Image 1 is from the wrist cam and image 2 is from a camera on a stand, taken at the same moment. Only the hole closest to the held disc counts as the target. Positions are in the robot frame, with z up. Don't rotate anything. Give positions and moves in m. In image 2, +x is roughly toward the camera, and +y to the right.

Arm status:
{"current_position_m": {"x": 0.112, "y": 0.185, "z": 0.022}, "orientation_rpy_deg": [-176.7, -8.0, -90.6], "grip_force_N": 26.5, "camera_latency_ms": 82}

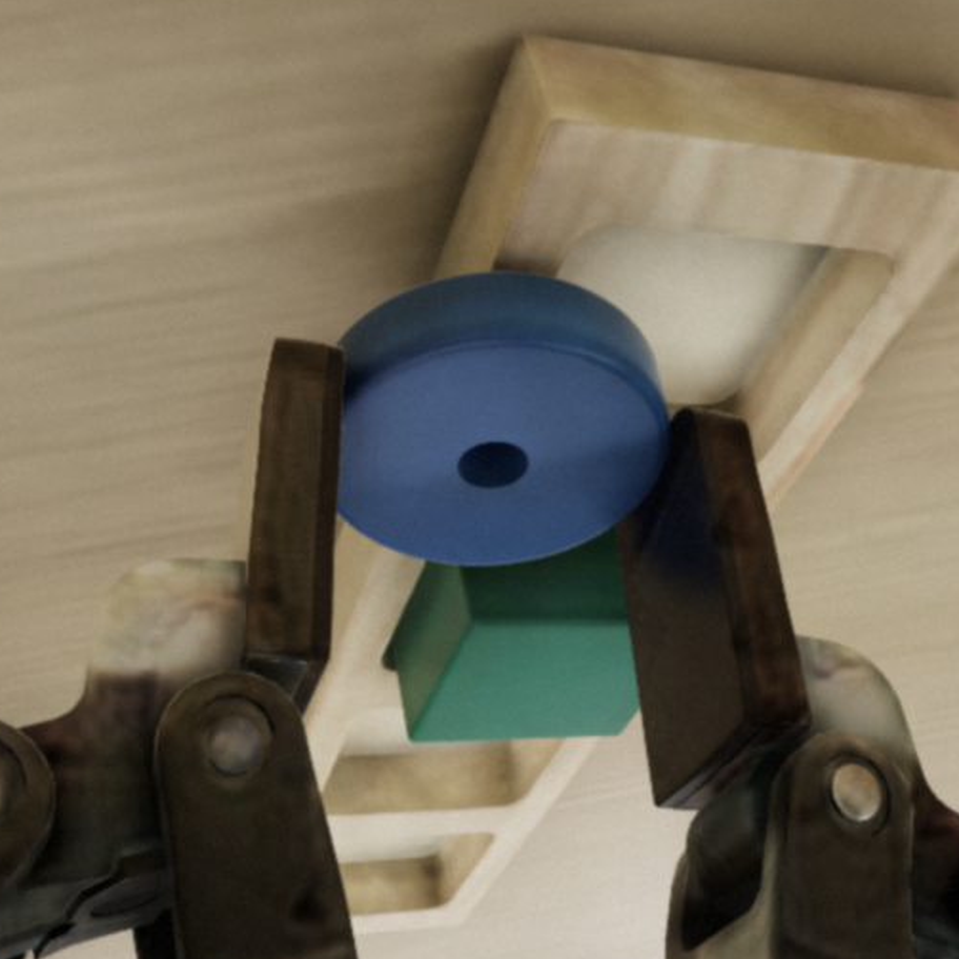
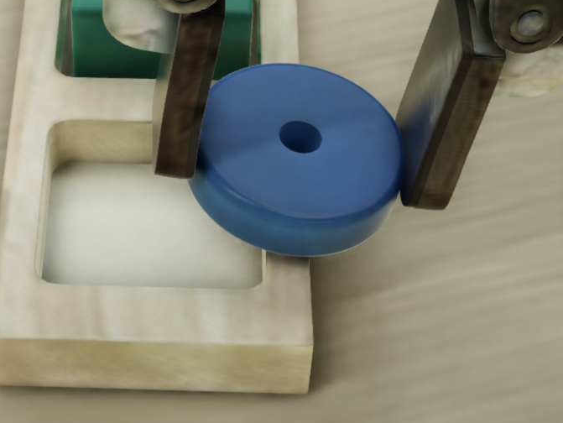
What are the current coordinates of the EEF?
{"x": 0.112, "y": 0.185, "z": 0.022}
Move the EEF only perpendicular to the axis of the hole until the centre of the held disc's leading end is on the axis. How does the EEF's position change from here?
{"x": 0.003, "y": -0.024, "z": 0.000}
